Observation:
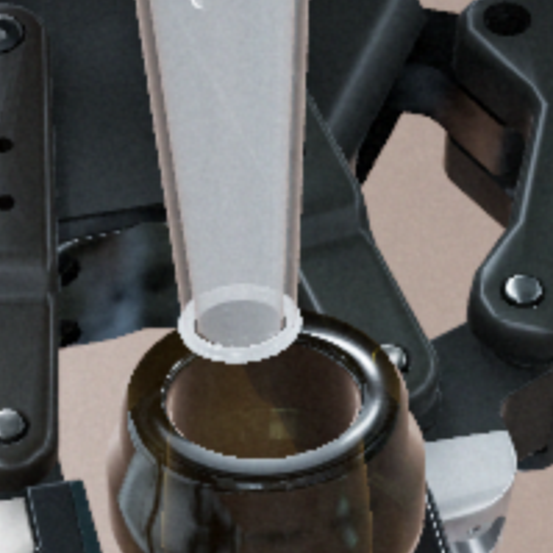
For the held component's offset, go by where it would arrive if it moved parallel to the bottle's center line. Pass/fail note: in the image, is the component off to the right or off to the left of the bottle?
Off to the left
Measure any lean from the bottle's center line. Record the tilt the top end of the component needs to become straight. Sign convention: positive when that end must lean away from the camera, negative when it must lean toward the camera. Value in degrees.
-4°
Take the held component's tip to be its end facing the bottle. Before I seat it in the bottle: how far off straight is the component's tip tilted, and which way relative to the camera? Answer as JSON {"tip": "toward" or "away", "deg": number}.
{"tip": "toward", "deg": 4}
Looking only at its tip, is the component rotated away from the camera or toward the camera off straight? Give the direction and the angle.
Toward the camera, 4°
